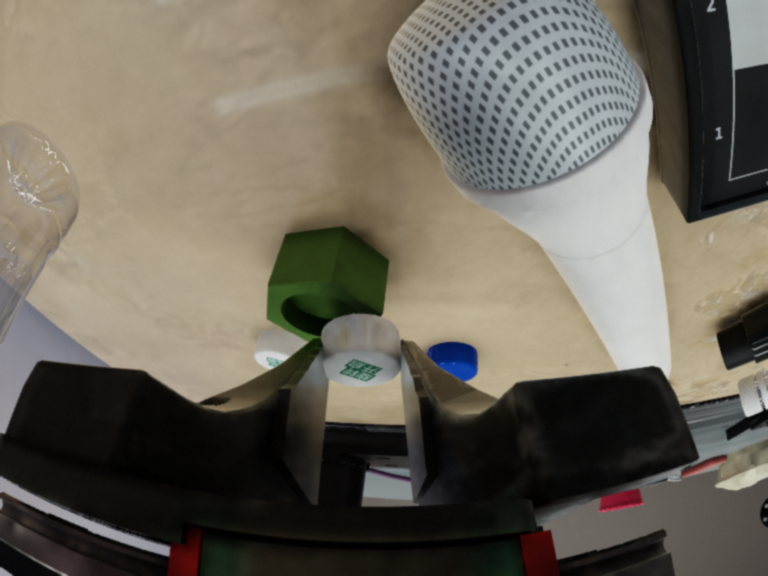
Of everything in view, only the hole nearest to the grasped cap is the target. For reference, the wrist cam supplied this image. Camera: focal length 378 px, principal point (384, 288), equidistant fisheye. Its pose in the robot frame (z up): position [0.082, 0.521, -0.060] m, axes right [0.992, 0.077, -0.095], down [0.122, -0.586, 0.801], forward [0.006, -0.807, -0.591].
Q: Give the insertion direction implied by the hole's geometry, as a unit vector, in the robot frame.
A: [0.00, 0.00, -1.00]
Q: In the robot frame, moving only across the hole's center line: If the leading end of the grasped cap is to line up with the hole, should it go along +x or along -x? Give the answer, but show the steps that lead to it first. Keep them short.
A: Move right ≈ -16.5 mm, along [0.99, -0.11, 0.00]
Move farther from the camera ≈ -2.0 mm, along [-0.11, -0.99, 0.00]
x: -16.5 × 0.99 + -2.0 × -0.11 = -16.1 mm
So: -x
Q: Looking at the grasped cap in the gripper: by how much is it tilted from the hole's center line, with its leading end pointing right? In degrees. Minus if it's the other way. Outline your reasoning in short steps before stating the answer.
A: Leading end at (360, 335)
10 mm back along its center line: (360, 358)
If it were straight, that would be at (357, 358)
The difference has a component of 3.1 px right
At about 2.69 px/mm, that's 3.1 / 2.69 = 1.2 mm
Its back end leans asin(1.2 / 10) = 7° that way, so its leading end points left
So: -7
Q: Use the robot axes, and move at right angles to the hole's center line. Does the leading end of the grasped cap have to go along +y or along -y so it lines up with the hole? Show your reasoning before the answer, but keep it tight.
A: Move right ≈ -16.5 mm, along [0.99, -0.11, 0.00]
Move farther from the camera ≈ -2.0 mm, along [-0.11, -0.99, 0.00]
y: -16.5 × -0.11 + -2.0 × -0.99 = 3.8 mm
So: +y
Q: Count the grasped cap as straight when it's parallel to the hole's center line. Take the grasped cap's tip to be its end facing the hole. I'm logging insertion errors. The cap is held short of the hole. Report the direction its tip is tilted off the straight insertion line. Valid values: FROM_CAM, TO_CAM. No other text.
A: FROM_CAM
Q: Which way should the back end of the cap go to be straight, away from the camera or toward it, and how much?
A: Away from the camera, 5 degrees.
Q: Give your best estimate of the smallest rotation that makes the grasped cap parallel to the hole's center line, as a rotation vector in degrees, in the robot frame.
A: [4, -7, 0]
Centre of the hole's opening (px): (320, 317)
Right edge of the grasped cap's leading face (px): (398, 338)
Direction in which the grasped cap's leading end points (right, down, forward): [-0.03, -0.77, 0.64]
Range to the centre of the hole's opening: 14.6 cm
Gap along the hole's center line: 3.6 mm
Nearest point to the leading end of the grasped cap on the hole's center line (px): (318, 325)
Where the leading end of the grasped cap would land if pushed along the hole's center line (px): (361, 327)
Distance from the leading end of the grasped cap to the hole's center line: 16.6 mm
